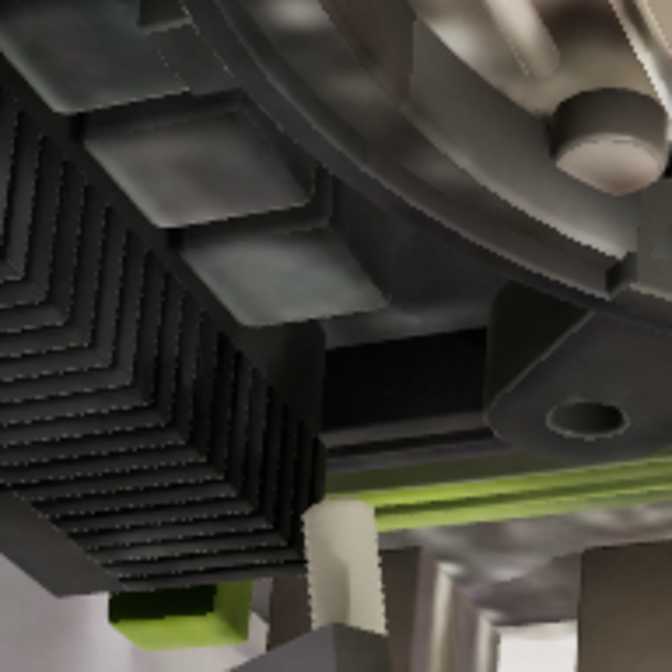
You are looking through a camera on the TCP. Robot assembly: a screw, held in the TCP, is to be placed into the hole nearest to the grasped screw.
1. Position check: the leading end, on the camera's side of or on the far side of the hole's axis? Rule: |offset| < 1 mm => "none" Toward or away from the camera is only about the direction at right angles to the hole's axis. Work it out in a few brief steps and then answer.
Leading end at [337, 508], hole at [587, 421]
Gap along the axis ≈ 10.0 mm
Pushed straight in, it lands at [350, 342]
Its miss has a component of 69.4 px towards the camera
Scale that way ≈ 8.2 px/mm
Offset = 69.4 / 8.2 = 8.5 mm
Answer: Camera's side

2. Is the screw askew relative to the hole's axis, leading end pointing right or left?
Left
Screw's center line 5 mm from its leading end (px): [345, 594]
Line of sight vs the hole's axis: 63°
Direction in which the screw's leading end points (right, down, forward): [-0.06, -0.94, 0.35]
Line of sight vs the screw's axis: 66°
